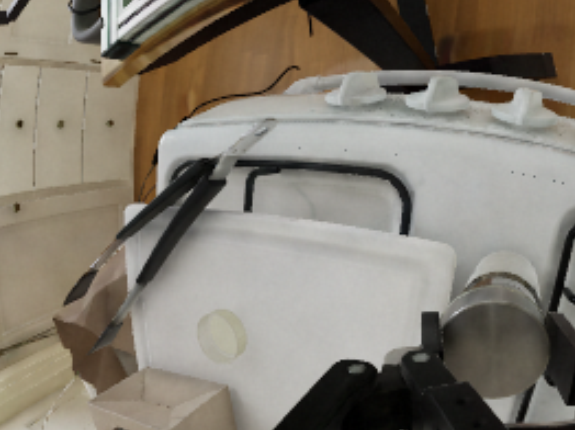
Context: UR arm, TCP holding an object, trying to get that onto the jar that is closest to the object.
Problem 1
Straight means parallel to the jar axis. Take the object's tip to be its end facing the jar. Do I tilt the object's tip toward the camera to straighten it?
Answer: No.
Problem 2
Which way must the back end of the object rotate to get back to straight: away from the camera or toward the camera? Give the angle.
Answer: Toward the camera, 8°
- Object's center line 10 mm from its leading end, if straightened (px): (490, 345)
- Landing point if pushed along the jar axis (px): (496, 318)
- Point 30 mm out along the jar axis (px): (493, 346)
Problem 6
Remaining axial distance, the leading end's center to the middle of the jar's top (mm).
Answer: Can't tell exactly at this size: roughly 20 to 40 mm. A closer look would help.
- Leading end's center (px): (492, 336)
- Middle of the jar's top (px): (497, 322)
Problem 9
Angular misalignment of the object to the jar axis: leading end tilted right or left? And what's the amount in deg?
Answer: 7° left
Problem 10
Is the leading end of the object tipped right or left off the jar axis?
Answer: Left
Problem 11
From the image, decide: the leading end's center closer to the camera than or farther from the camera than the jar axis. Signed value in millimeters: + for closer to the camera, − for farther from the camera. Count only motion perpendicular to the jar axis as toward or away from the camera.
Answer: 2.0
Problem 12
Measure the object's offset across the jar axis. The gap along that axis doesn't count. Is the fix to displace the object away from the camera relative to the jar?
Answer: Yes
